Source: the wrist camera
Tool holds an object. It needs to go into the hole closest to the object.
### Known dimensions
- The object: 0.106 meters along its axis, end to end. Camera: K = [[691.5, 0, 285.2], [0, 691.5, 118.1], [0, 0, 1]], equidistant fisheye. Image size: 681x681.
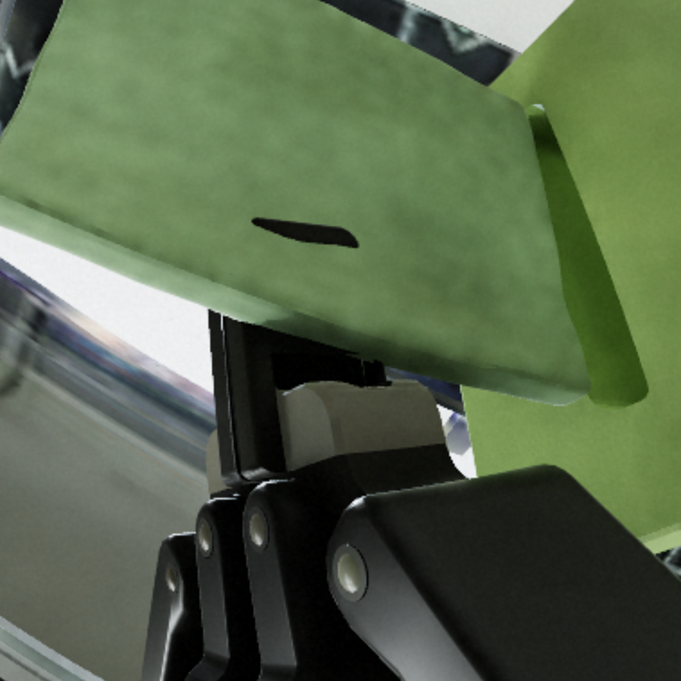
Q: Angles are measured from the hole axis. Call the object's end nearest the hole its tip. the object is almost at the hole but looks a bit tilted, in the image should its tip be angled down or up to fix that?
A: its tip should be angled up.
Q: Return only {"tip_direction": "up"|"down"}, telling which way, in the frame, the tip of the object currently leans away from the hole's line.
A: {"tip_direction": "down"}
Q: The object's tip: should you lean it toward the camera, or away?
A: away
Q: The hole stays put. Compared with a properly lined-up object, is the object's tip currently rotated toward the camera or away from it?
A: The tip is rotated 8° toward the camera.
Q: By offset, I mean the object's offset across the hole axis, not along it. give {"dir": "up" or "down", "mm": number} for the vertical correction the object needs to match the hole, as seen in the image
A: {"dir": "up", "mm": 0.7}
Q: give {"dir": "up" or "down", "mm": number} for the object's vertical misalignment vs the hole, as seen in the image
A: {"dir": "down", "mm": 0.7}
